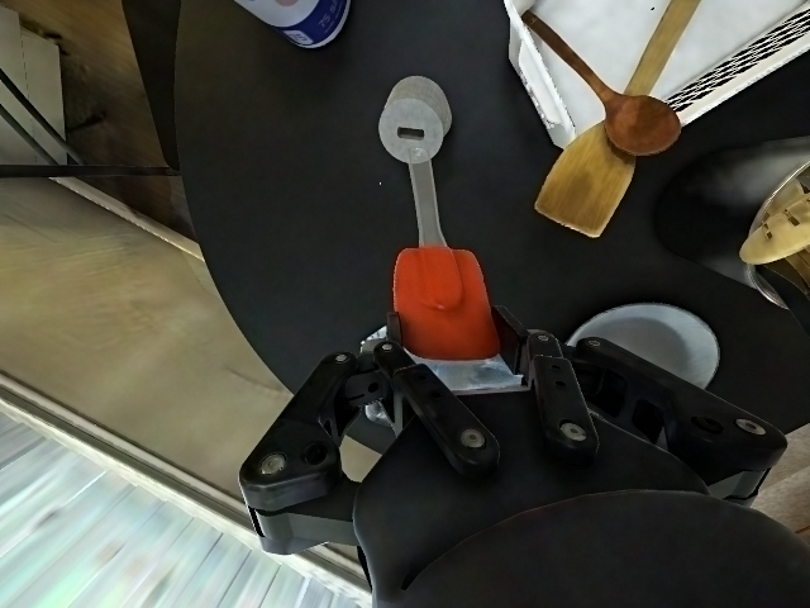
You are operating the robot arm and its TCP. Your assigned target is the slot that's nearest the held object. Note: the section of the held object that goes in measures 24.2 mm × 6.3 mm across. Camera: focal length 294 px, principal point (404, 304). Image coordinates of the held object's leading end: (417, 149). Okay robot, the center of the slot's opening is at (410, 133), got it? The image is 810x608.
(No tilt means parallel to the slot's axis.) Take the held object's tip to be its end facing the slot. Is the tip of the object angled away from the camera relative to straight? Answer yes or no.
yes
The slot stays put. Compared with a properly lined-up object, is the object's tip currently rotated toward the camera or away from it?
The tip is rotated 14.2° away from the camera.
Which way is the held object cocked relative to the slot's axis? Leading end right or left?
Left
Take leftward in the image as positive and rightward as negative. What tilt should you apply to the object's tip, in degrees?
-10.5°
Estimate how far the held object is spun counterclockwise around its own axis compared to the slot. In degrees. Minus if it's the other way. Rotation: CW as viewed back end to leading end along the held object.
-2.9
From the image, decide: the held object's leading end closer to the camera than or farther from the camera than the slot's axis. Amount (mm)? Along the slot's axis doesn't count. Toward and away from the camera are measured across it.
Farther, 5 mm
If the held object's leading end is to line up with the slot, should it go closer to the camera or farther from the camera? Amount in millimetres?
Closer, 5 mm
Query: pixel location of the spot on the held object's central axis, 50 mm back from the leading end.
(421, 171)
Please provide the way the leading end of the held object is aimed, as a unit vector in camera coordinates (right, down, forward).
[-0.05, -0.76, 0.65]
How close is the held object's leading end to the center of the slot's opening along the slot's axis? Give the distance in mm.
13 mm
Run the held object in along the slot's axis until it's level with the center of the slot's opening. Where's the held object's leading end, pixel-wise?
(419, 141)
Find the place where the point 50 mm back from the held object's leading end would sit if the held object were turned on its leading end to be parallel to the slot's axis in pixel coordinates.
(408, 180)
